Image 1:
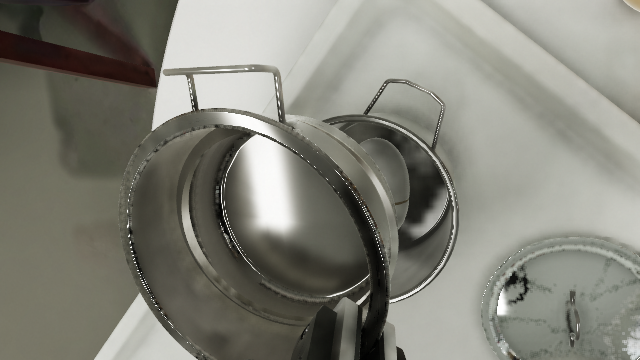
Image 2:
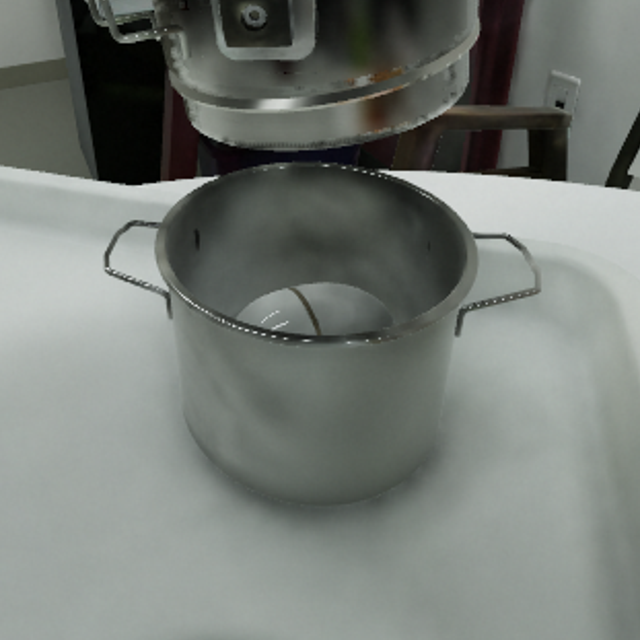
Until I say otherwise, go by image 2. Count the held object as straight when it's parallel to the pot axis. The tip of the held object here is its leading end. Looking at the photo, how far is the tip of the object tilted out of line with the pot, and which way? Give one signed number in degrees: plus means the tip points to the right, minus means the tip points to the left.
7°
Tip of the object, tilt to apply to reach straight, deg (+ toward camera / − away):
-2°
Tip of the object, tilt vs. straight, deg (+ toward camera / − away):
2°
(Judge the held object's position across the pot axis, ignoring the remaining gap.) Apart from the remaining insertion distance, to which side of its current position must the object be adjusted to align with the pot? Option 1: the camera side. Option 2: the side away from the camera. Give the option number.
1
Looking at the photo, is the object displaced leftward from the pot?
No
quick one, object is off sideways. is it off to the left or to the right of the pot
to the right
